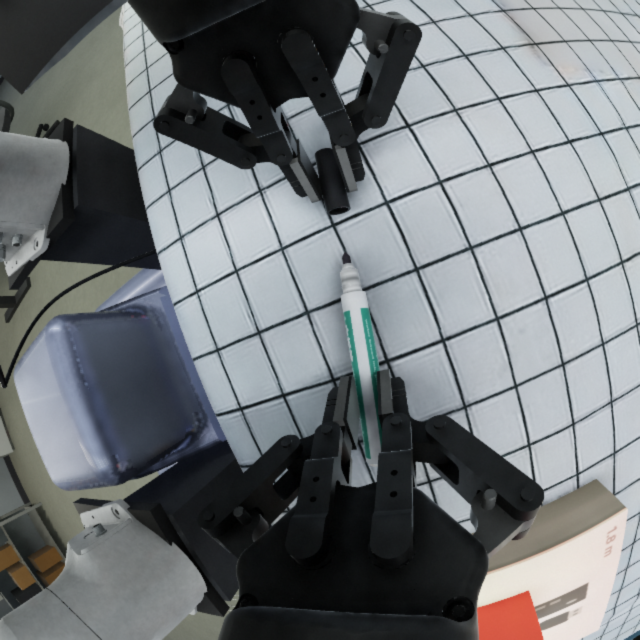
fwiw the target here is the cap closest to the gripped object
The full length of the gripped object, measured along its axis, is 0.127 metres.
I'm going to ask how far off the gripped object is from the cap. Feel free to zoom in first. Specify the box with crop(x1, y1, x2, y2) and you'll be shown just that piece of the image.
crop(270, 170, 400, 300)
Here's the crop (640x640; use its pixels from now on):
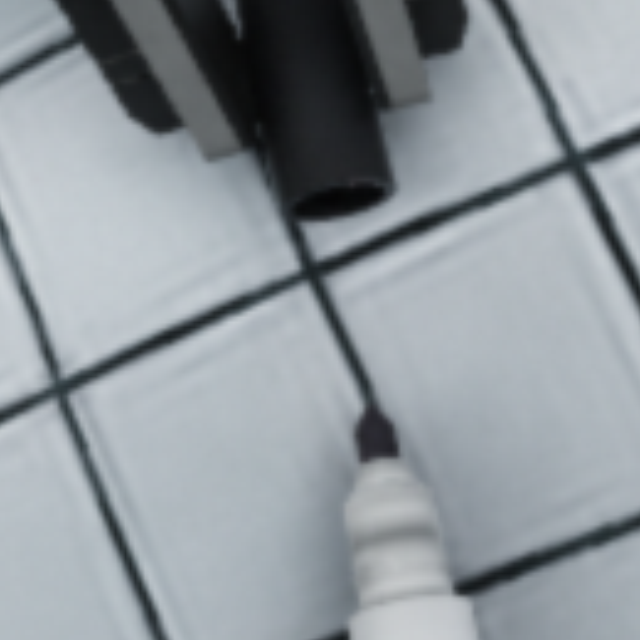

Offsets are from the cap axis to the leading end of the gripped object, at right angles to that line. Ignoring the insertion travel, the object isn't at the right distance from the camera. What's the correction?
Move it farther from the camera.

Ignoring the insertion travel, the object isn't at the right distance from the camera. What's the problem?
It's too close to the camera.

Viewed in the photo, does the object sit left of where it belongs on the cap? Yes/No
Yes

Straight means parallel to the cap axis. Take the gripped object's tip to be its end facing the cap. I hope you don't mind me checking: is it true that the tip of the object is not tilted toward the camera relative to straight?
Yes

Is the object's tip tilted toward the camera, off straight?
No.

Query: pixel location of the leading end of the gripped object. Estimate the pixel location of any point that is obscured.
(369, 405)

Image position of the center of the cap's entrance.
(338, 201)

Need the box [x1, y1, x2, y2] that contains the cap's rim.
[292, 183, 384, 218]

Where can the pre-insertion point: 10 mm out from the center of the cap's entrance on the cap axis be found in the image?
(355, 273)

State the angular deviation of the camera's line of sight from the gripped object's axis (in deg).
71

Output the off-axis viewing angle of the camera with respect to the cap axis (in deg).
72

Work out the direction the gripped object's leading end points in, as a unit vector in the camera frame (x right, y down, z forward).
[-0.16, -0.98, 0.13]

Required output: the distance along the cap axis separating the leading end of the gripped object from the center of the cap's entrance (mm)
28.0

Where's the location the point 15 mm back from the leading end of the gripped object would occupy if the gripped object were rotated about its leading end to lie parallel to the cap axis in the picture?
(395, 524)

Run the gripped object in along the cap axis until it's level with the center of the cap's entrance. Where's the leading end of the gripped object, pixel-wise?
(321, 192)
